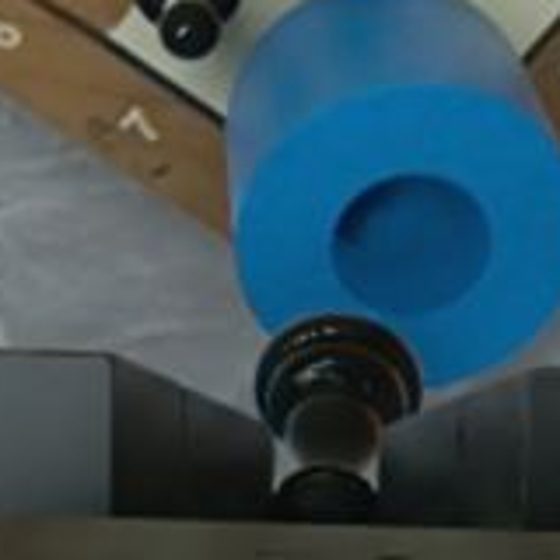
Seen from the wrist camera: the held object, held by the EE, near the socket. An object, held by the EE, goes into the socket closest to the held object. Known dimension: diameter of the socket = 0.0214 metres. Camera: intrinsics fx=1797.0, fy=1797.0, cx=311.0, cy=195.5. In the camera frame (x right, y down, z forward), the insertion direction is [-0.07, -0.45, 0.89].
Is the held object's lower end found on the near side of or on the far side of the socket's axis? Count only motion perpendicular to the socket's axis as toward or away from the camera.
near side
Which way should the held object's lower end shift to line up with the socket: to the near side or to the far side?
far side
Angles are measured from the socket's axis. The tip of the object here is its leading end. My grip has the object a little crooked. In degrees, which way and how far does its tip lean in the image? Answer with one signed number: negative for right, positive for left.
-9°
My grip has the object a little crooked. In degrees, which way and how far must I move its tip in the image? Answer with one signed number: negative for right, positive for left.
9°
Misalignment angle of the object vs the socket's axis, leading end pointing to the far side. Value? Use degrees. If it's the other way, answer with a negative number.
-1
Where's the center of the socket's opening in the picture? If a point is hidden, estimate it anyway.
(411,246)
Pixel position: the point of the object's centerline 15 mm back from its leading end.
(330,463)
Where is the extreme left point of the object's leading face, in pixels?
(256,389)
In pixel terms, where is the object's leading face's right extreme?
(423,368)
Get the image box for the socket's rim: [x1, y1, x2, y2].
[330, 173, 491, 315]
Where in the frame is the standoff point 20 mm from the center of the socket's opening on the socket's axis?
(431,324)
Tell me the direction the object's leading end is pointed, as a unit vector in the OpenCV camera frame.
[0.07, -0.49, 0.87]
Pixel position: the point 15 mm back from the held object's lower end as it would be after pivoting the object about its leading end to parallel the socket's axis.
(352,459)
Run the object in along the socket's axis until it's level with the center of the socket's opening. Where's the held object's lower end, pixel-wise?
(310,203)
